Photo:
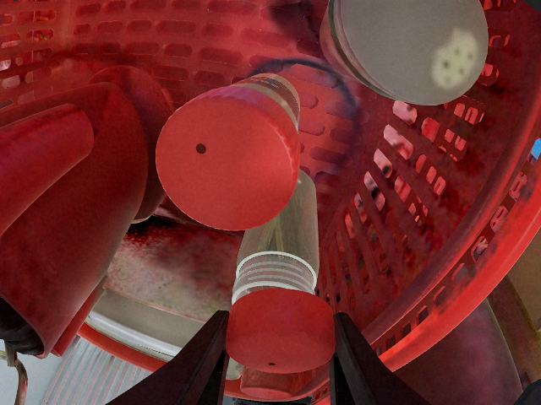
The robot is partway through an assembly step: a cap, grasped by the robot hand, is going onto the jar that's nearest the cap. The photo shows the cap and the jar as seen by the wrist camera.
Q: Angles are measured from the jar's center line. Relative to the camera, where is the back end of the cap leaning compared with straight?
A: Toward the camera
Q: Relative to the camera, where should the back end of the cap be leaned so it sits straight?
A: Away from the camera
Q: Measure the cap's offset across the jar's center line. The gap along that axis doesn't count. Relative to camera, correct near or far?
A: Near
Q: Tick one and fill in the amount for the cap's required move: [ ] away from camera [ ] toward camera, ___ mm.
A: Toward camera, 1.7 mm
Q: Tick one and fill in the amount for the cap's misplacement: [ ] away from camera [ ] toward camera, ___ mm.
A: Away from camera, 1.7 mm
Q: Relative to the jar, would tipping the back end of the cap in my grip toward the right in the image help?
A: No
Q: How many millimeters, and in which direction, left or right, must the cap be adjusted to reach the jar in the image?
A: 4.5 mm, left
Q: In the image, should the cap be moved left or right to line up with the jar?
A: Left
